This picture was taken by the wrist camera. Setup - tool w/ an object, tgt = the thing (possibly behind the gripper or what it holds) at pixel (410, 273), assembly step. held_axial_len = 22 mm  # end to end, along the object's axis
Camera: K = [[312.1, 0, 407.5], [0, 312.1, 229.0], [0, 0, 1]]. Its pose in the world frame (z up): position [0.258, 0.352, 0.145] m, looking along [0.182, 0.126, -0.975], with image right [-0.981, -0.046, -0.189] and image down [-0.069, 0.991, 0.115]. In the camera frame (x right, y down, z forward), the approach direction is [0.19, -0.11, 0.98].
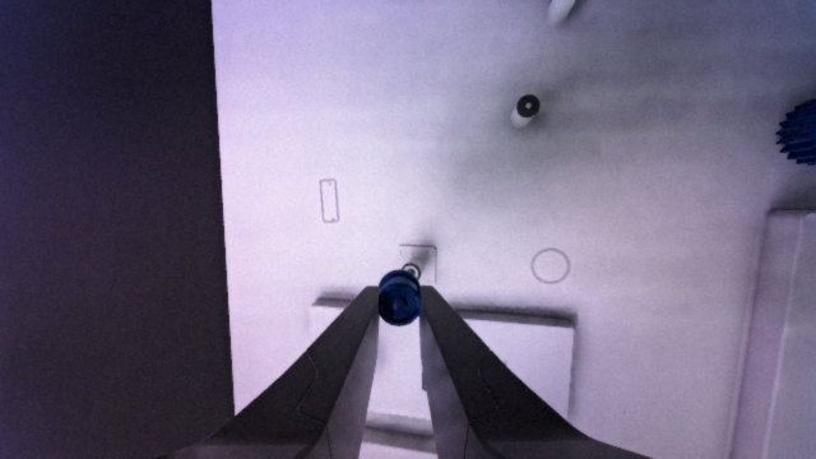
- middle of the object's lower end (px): (399, 289)
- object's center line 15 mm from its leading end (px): (399, 305)
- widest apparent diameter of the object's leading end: 43 px
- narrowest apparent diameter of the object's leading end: 41 px
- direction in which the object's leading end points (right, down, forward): [-0.03, -0.11, 0.99]
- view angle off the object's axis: 17.4°
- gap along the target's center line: 19.8 mm
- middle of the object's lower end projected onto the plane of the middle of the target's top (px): (409, 275)

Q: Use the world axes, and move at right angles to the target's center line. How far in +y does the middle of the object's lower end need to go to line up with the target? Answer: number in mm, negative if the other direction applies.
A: -0.5

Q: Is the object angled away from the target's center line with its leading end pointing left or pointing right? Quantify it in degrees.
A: 12.3° left

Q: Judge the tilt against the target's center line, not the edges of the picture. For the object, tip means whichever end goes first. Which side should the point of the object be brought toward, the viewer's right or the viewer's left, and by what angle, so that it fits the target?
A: The viewer's right, 12.3°

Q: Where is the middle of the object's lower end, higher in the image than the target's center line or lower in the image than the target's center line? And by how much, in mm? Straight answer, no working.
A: 0.5 mm lower

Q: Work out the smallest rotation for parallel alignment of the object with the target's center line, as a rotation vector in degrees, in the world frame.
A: [-1, 12, 0]

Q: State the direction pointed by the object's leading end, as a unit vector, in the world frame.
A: [0.21, 0.01, -0.98]

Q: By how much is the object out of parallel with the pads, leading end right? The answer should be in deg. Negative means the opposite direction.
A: -0.1
